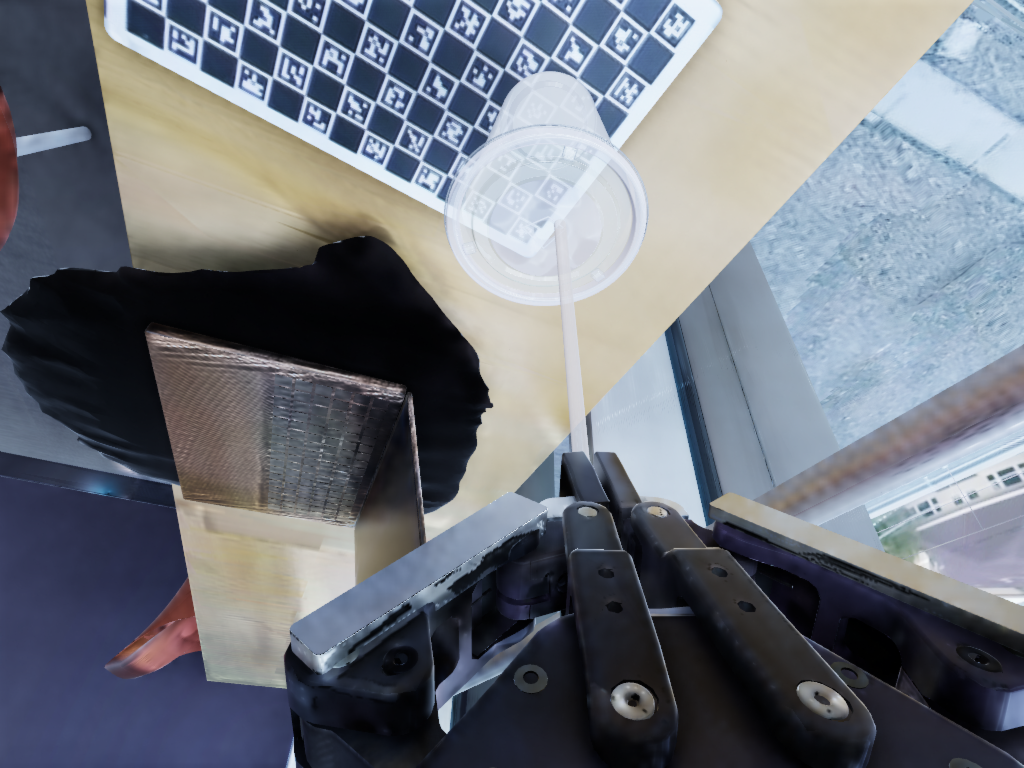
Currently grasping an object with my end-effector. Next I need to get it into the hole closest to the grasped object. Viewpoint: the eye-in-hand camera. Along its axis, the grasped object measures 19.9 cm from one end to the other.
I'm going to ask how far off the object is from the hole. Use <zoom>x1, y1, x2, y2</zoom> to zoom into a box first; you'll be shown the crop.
<zoom>510, 180, 620, 290</zoom>
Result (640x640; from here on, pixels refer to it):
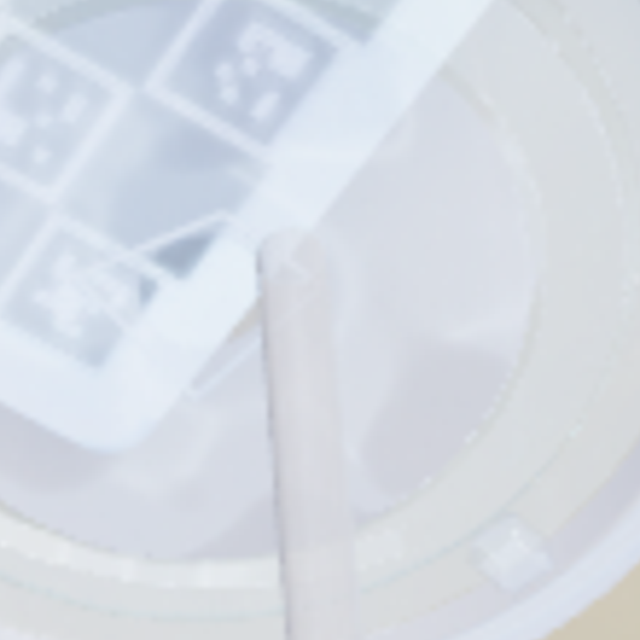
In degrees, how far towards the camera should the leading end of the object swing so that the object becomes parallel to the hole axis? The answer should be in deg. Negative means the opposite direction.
-6
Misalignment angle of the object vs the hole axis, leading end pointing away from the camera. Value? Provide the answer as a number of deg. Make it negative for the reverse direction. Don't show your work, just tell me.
-6
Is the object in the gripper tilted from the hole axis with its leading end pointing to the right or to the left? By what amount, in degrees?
2° left
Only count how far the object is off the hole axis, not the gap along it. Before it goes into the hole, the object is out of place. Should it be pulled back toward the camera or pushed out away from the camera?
Pushed out
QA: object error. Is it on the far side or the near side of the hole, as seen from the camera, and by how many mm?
Near side, 6.8 mm
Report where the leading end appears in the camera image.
(290, 256)
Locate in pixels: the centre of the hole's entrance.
(190, 307)
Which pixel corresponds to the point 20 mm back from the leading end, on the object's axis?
(305, 419)
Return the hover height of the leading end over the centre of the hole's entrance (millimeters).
3.6
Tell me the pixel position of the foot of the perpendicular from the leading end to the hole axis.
(191, 332)
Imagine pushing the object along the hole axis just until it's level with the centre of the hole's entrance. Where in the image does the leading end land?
(289, 231)
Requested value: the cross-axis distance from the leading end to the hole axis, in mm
11.0
